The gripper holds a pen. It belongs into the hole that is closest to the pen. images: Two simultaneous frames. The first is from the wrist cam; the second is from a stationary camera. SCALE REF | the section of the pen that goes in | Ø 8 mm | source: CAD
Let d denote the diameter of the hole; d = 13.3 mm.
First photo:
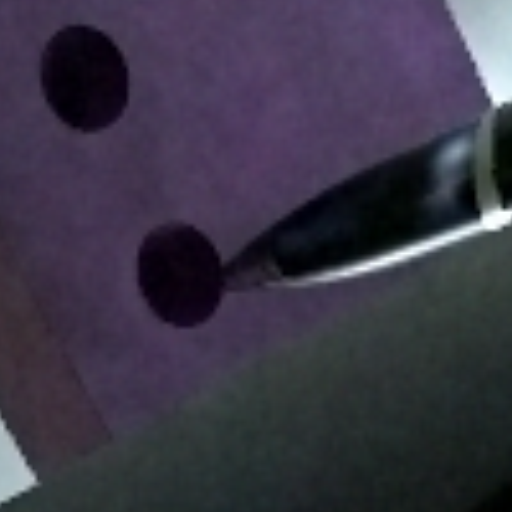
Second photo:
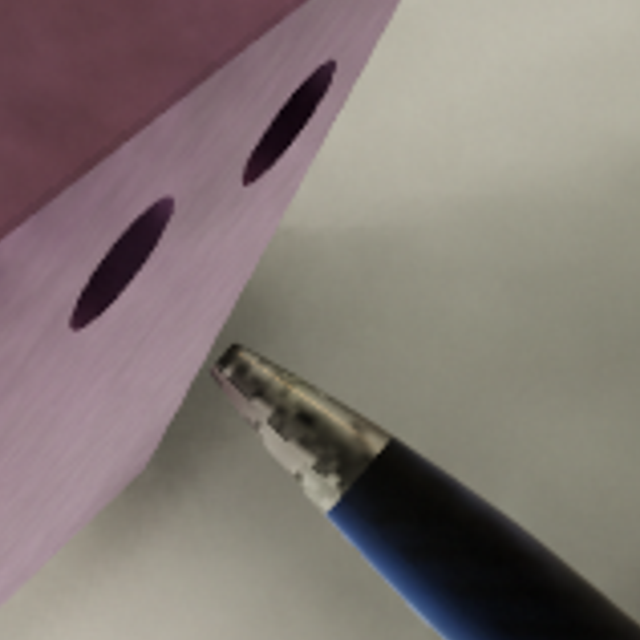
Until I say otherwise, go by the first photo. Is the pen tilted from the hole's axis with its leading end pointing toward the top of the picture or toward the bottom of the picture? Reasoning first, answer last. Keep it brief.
Leading end at (229, 278)
30 mm back along its center line: (382, 217)
If it were straight, that would be at (371, 240)
The difference has a component of 19.4 px toward the top of the picture
At about 9.34 px/mm, that's 19.4 / 9.34 = 2.1 mm
Its tail end leans asin(2.1 / 30) = 4° that way, so its leading end points toward the bottom of the picture
Final answer: down
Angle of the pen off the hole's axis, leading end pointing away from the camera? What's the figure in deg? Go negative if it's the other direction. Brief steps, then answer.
Leading end at (229, 278)
30 mm back along its center line: (382, 217)
If it were straight, that would be at (371, 240)
The difference has a component of 17.5 px further from the camera
At about 6.95 px/mm, that's 17.5 / 6.95 = 2.5 mm
Its tail end leans asin(2.5 / 30) = 5° that way, so its leading end points nearer to the camera
Final answer: -5
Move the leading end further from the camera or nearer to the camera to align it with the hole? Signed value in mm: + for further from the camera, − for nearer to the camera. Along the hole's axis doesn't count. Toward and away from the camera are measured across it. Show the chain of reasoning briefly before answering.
The first photo: leading end at (229, 278), hole at (181, 274)
The second photo: leading end at (222, 357), hole at (122, 264)
Let g be the gap along the axis, d the offset away from the first photo's camera, and s the offset downward in the first photo
s ≈ 2.0 mm
In the first photo it looks 5.8 mm out along the axis: 0.52 g + 0.85 d - 0.01 s = 5.8
In the second photo it looks 10.7 mm out along the axis: 0.98 g + 0.11 d - 0.19 s = 10.7
Solving: g = 11.3 mm, d = -0.1 mm
Final answer: 0.1
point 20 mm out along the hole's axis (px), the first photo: (263, 251)
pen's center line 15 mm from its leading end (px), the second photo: (363, 479)
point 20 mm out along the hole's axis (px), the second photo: (314, 417)
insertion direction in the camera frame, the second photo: [-0.77, -0.63, 0.05]
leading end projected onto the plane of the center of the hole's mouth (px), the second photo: (112, 269)
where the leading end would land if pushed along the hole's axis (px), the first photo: (184, 290)
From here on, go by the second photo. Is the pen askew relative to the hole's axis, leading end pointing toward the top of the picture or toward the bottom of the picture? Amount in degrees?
up, 2 degrees
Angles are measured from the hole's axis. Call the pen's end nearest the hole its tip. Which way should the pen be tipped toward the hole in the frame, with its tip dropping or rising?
dropping
